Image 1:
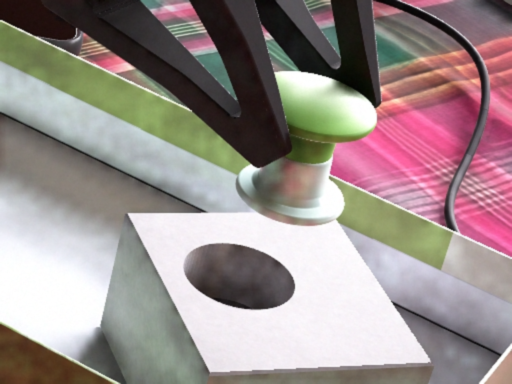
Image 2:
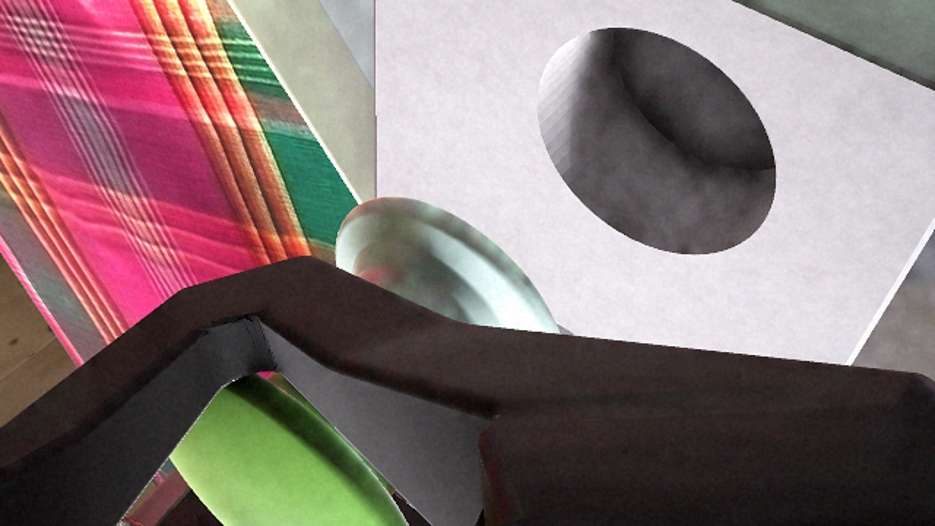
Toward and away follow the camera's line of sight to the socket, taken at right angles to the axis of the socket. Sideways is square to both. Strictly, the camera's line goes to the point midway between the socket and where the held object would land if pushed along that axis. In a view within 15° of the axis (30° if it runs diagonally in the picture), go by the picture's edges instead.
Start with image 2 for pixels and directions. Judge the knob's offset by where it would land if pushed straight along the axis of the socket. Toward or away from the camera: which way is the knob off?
Away from the camera
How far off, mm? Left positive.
4.7 mm
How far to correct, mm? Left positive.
-4.7 mm
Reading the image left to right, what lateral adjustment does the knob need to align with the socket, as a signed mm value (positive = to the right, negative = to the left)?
+4.7 mm
